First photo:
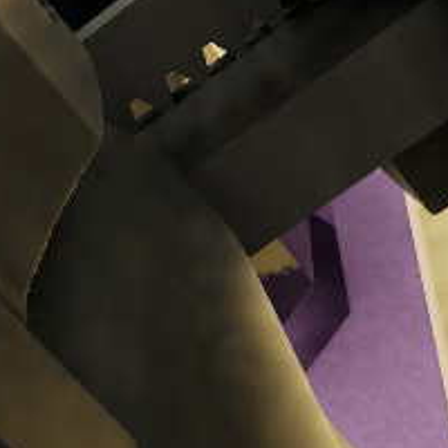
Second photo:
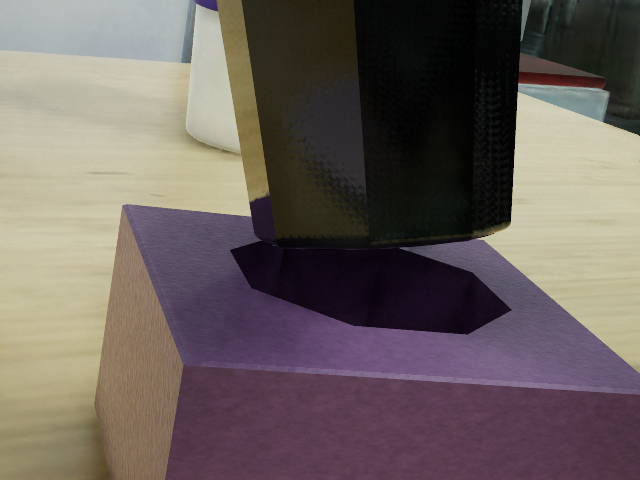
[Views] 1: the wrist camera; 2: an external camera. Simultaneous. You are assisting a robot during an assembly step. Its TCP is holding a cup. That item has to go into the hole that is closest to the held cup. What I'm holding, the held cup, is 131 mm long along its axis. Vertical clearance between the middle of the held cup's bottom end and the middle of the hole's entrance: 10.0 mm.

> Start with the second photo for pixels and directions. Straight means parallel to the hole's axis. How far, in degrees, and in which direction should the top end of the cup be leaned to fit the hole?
14° to the right
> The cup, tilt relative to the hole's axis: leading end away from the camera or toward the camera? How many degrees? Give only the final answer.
Toward, 9°
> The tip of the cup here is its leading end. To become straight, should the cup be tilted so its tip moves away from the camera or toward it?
It should be tilted so its tip moves away from the camera.
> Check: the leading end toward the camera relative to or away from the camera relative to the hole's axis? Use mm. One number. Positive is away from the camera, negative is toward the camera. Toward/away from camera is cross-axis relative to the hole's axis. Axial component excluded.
0
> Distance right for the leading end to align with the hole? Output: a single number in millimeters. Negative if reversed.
-1
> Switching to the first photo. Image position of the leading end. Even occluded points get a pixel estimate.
[197, 269]
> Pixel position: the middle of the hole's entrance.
[207, 280]
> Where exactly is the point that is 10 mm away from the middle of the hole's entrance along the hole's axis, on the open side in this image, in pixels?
[195, 269]
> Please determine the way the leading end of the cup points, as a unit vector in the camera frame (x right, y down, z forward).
[0.57, 0.48, 0.67]
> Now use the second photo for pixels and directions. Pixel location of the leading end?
[381, 235]
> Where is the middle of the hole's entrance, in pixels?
[369, 279]
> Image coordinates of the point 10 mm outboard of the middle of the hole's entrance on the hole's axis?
[378, 235]
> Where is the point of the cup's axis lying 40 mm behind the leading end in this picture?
[371, 42]
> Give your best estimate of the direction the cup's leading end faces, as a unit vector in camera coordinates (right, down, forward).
[0.05, 0.99, 0.11]
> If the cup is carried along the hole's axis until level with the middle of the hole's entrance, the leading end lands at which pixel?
[372, 280]
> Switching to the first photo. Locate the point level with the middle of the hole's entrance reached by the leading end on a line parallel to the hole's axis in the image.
[210, 280]
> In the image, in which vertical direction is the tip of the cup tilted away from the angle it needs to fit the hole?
Down
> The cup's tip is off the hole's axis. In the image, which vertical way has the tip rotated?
Down
